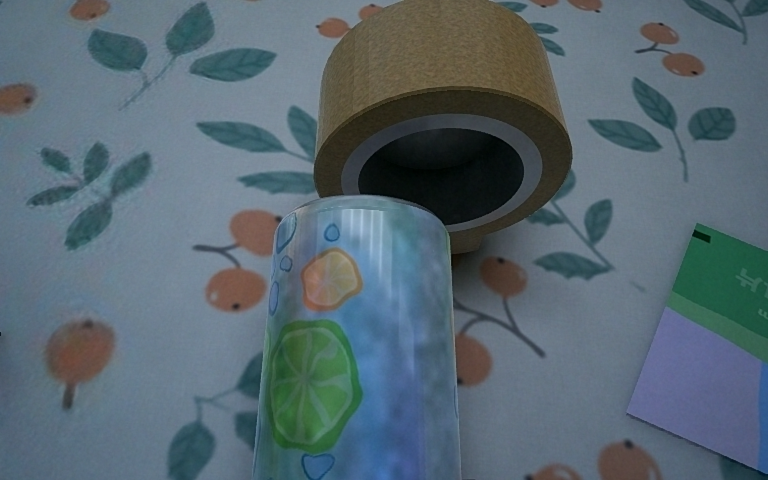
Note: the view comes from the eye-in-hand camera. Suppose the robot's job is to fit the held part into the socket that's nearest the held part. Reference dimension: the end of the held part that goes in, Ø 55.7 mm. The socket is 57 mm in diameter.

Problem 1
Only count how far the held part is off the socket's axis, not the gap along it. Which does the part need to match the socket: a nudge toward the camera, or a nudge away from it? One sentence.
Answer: It needs a nudge away from the camera.
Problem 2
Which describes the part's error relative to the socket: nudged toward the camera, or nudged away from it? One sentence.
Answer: It's nudged toward the camera.
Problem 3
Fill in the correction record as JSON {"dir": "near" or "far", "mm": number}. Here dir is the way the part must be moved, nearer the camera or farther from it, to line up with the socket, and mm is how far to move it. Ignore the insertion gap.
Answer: {"dir": "far", "mm": 3}
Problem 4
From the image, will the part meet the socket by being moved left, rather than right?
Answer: No
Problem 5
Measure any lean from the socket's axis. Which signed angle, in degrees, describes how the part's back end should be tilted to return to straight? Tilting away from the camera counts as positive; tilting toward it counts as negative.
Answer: -9°
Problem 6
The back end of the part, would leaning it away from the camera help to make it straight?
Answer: No
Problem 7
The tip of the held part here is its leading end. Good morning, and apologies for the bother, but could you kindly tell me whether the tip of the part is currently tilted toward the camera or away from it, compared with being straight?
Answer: Toward
